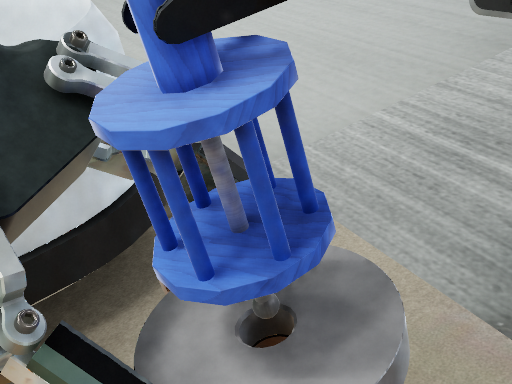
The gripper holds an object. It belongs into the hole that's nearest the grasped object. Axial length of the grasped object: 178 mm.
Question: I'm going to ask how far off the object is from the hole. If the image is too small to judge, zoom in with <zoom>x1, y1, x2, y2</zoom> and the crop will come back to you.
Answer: <zoom>190, 180, 360, 350</zoom>
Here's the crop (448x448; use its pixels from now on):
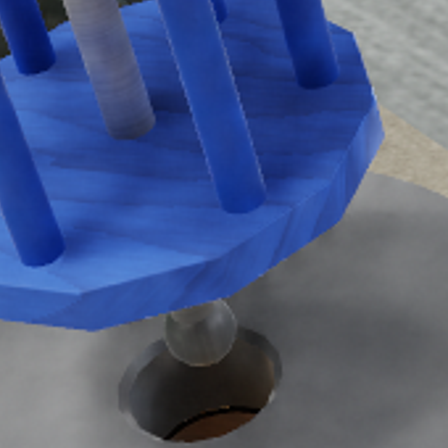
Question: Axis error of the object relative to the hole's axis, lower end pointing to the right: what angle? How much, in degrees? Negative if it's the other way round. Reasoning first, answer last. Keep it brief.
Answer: Lower end at (208, 355)
30 mm back along its center line: (136, 141)
If it were straight, that would be at (147, 136)
The difference has a component of 11.4 px to the left
At about 9.8 px/mm, that's 11.4 / 9.8 = 1.2 mm
Its top leans asin(1.2 / 30) = 2° that way, so its lower end points to the right
Answer: 2
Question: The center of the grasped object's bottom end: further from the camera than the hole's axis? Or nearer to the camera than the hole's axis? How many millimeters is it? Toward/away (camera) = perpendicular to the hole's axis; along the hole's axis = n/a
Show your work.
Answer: Lower end at (208, 355), hole at (199, 381)
Gap along the axis ≈ 2.5 mm
Pushed straight in, it lands at (213, 372)
Its miss has a component of 4.8 px further from the camera
Scale that way ≈ 6.01 px/mm
Offset = 4.8 / 6.01 = 0.8 mm
Answer: 0.8 mm further
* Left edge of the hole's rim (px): (123, 403)
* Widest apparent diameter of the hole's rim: 156 px
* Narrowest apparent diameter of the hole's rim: 103 px
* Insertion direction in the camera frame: [0.22, 0.84, 0.50]
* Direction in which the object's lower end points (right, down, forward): [0.25, 0.82, 0.51]
